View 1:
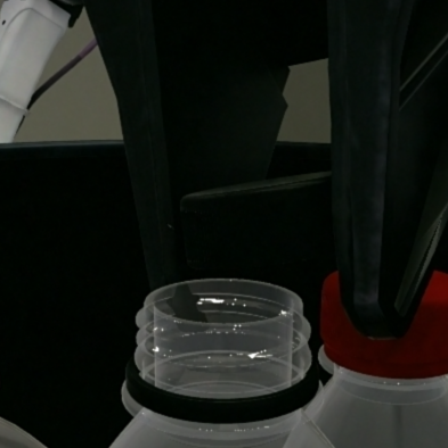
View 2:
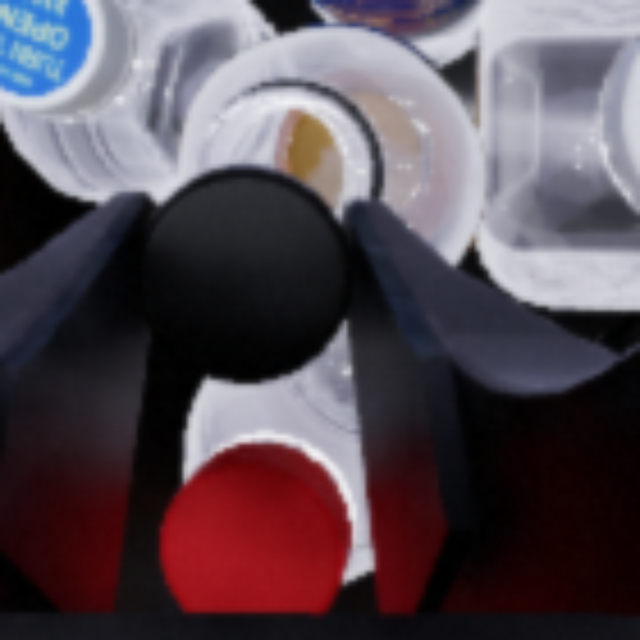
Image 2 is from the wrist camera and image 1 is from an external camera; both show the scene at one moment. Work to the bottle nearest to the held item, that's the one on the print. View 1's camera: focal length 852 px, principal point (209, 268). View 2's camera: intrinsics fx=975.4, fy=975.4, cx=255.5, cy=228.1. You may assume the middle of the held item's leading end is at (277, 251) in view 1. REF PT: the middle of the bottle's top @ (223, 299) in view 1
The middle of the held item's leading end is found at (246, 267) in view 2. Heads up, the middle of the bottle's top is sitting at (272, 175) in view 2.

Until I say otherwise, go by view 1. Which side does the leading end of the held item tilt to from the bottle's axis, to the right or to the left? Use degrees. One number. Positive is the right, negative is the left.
+9

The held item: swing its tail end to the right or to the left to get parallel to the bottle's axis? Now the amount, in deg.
Right, 9°

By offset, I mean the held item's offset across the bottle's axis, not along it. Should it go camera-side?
Yes.

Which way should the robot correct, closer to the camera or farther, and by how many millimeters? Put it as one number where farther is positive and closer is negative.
-10.4 mm

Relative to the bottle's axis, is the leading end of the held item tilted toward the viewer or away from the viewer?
Toward

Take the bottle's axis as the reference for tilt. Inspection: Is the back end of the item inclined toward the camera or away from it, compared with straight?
The back end is inclined 7° away from the camera.

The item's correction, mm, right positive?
-8.7 mm

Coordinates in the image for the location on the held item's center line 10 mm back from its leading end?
(269, 192)

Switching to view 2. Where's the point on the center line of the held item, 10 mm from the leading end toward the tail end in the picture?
(244, 277)

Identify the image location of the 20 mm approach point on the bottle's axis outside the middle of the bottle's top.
(240, 176)

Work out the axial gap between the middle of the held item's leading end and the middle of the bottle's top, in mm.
5.2 mm

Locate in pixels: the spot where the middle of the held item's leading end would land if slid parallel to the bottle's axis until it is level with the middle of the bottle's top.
(254, 263)

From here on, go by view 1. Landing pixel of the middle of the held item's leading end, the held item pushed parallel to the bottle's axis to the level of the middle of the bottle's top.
(277, 281)
